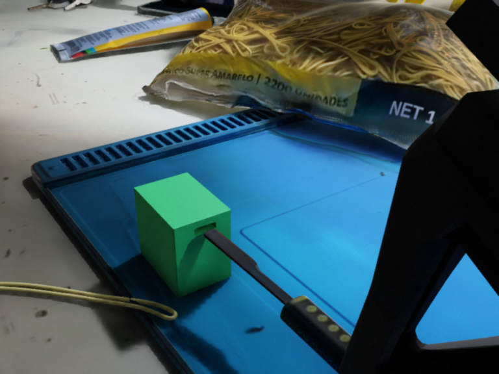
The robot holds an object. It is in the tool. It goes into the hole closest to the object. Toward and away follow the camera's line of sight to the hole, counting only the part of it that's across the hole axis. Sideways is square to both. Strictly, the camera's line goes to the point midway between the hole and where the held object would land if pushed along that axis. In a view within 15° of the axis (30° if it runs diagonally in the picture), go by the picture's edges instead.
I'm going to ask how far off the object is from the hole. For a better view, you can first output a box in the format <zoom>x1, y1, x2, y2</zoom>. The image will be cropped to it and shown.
<zoom>180, 180, 280, 280</zoom>
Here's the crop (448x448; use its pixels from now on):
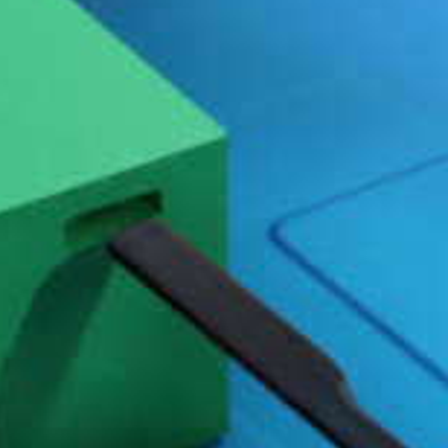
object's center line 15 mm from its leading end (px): [241, 331]
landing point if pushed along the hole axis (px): [111, 213]
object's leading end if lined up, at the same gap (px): [127, 230]
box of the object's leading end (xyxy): [95, 214, 156, 240]
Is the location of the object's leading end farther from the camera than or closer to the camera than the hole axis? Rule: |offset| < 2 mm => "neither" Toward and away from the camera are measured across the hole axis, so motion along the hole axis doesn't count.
neither
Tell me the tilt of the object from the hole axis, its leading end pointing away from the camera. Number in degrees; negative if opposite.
-10
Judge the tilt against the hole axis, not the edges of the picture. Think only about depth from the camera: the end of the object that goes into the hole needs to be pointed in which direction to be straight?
Away from the camera
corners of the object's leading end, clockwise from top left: [97, 230], [156, 214], [153, 224], [95, 240]
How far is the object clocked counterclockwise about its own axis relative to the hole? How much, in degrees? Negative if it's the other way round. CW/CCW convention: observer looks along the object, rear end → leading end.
-11
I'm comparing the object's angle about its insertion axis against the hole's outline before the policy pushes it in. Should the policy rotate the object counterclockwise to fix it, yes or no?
Yes.
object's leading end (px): [125, 227]
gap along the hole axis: 2 mm
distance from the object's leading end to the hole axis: 0 mm
